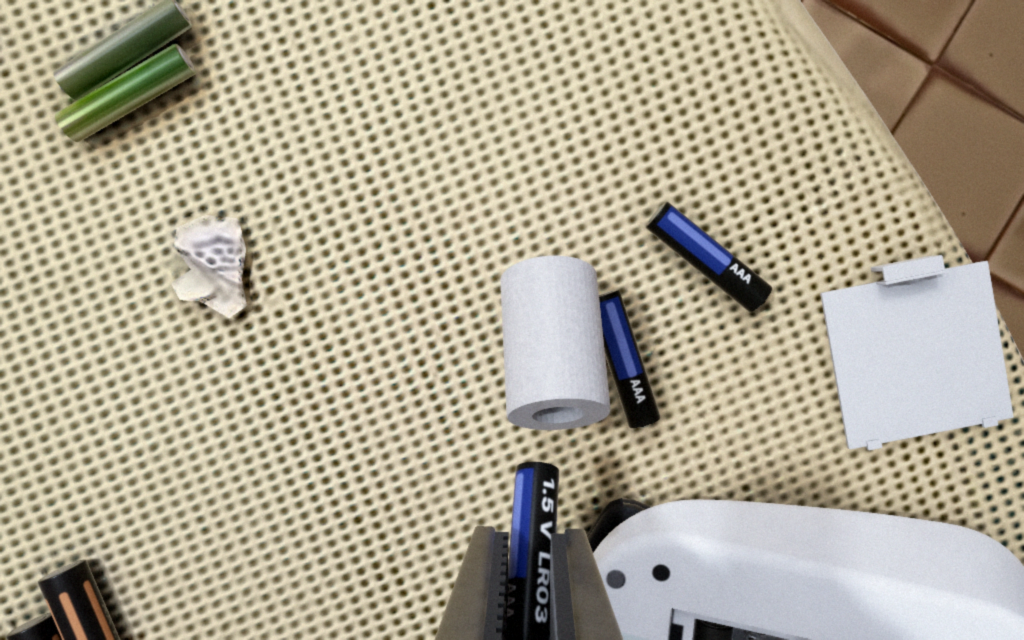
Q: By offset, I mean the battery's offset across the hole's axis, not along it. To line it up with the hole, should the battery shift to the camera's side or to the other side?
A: the camera's side

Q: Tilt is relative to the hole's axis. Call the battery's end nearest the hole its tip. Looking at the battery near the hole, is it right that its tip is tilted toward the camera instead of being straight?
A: No

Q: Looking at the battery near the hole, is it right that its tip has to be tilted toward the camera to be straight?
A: Yes

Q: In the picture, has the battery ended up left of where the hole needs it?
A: Yes

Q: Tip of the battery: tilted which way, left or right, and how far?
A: 6.9° to the right
